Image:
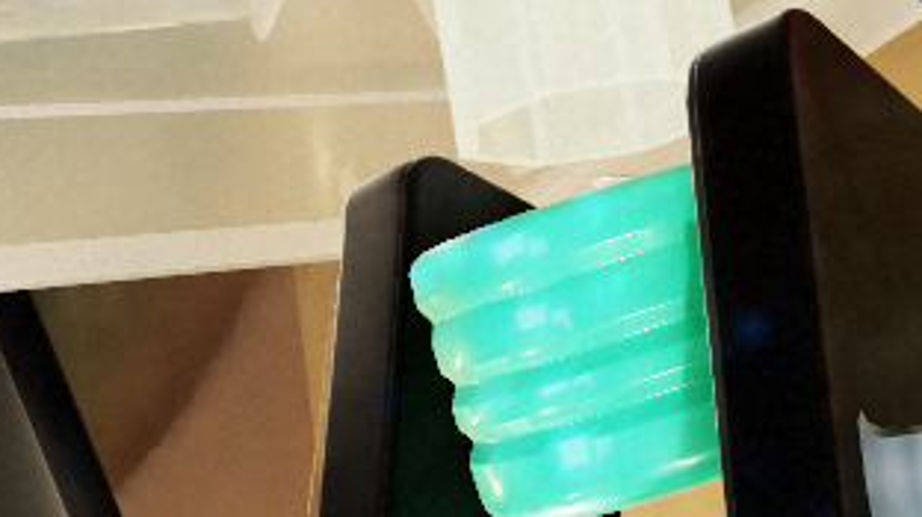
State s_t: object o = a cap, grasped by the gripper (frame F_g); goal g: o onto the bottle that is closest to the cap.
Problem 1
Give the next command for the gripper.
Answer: Swing the cap's tail end 7° to the left and 9° toward the viewer, pivoting on its leading end. Shift the cap 2 mm away from the viewer. Then push it straight on.
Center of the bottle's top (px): [599, 123]
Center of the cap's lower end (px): [600, 201]
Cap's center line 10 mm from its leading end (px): [647, 349]
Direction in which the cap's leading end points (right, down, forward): [-0.31, -0.95, 0.02]
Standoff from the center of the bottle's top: 6 mm
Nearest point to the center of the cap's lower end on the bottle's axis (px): [614, 206]
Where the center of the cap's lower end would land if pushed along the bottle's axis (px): [585, 116]
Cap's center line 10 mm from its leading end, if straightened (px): [628, 353]
